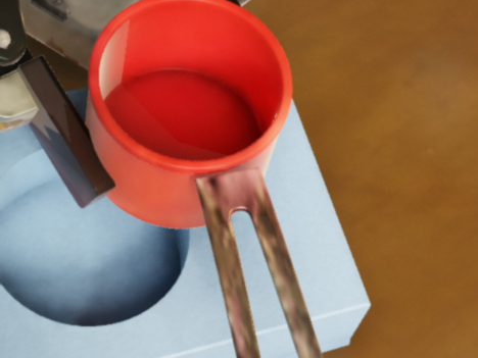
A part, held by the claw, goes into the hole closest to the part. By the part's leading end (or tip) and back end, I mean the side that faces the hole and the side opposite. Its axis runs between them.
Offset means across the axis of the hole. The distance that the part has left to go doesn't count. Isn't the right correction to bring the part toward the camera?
Yes
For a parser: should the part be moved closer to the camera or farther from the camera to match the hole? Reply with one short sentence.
It should be moved closer to the camera.
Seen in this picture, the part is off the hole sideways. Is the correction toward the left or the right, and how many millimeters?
Toward the left, 19.2 mm
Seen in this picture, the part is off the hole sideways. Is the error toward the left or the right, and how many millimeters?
Toward the right, 19.2 mm
